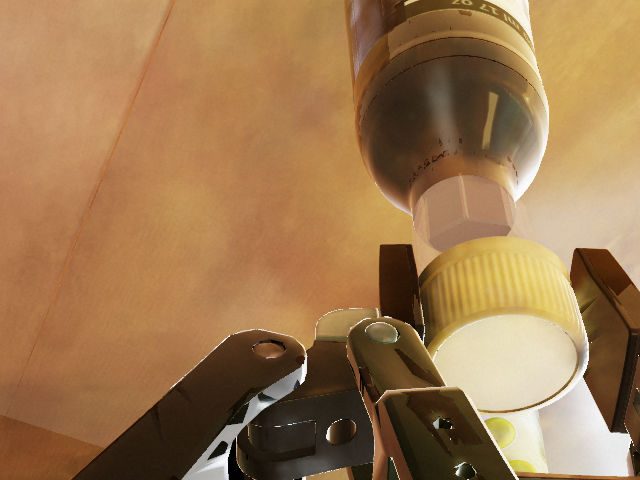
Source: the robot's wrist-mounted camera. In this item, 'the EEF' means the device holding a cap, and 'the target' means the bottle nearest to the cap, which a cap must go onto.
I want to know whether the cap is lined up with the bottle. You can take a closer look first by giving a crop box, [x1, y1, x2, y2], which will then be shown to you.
[320, 150, 580, 410]
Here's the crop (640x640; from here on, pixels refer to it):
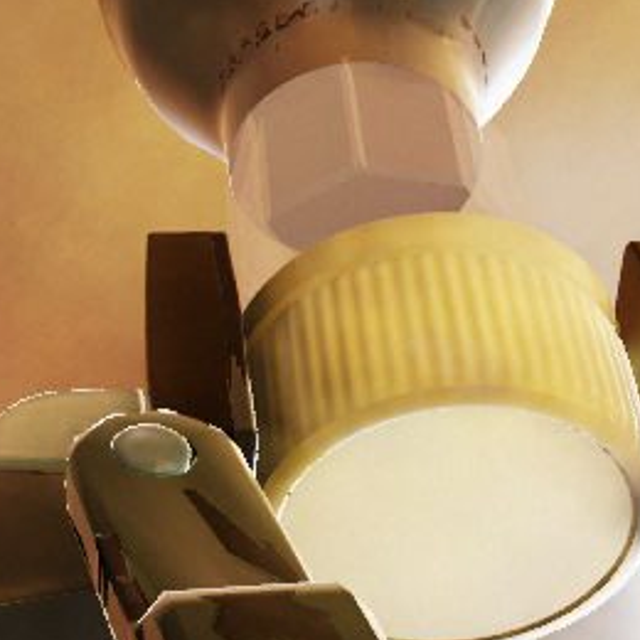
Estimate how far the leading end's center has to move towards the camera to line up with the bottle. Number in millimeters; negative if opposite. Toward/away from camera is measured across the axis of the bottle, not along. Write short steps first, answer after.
Leading end at (420, 361), bottle at (378, 276)
Gap along the axis ≈ 15.4 mm
Pushed straight on, it lands at (399, 244)
Its miss has a component of 28.5 px nearer to the camera
Scale that way ≈ 7.99 px/mm
Offset = 28.5 / 7.99 = 3.6 mm
Answer: -3.6
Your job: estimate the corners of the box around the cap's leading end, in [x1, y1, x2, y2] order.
[227, 211, 616, 493]
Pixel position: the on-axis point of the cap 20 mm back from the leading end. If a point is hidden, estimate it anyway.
(454, 539)
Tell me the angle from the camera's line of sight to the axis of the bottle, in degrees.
43°
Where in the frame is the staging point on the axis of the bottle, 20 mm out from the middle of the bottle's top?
(403, 432)
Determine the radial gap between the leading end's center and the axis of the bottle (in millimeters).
4.3 mm
